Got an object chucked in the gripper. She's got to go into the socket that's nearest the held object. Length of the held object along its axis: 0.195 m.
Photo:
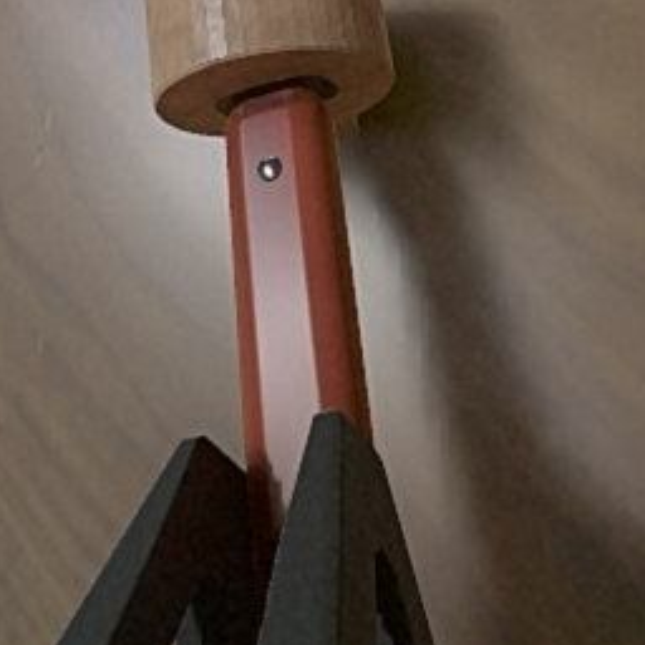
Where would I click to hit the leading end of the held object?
[277, 99]
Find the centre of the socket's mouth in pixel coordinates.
[276, 98]
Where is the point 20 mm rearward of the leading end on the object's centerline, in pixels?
[288, 216]
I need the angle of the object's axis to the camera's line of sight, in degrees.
64
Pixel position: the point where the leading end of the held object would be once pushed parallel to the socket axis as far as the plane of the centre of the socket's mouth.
[276, 93]
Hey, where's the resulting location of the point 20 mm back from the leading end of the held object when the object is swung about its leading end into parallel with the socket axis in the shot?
[293, 220]
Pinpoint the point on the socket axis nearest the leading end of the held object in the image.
[276, 104]
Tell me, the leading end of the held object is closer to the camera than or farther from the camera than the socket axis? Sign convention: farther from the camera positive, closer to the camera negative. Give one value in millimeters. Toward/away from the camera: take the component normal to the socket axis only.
-2
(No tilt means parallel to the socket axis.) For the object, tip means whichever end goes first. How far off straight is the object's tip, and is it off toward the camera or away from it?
6°, away from the camera
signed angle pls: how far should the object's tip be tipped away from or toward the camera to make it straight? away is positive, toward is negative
-6°
